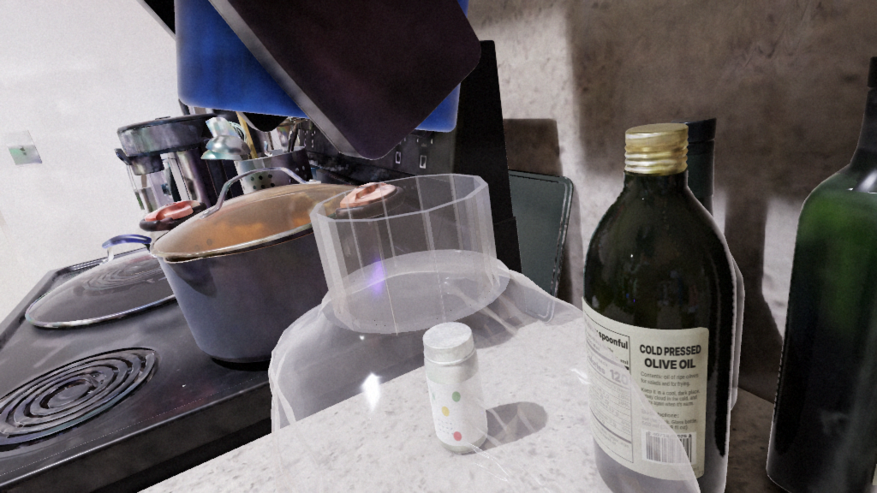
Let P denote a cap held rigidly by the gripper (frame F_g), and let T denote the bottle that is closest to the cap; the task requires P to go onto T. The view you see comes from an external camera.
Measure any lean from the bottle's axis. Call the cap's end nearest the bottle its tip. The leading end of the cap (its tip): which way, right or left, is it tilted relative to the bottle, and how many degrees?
Left, 15°
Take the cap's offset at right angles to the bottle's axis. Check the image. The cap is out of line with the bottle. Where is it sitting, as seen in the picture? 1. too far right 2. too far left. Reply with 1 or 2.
2
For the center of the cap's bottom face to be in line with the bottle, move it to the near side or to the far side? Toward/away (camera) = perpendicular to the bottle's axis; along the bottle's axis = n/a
far side
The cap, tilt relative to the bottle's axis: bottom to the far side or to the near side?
near side
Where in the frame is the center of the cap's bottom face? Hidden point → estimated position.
(326, 120)
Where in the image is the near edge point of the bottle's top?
(409, 215)
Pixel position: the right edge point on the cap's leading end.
(452, 133)
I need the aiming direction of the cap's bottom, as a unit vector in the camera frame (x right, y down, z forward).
[-0.10, 0.96, 0.24]
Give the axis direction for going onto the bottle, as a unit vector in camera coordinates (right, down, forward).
[0.15, 0.93, 0.33]
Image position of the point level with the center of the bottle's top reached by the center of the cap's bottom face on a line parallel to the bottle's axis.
(349, 220)
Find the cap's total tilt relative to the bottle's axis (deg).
15
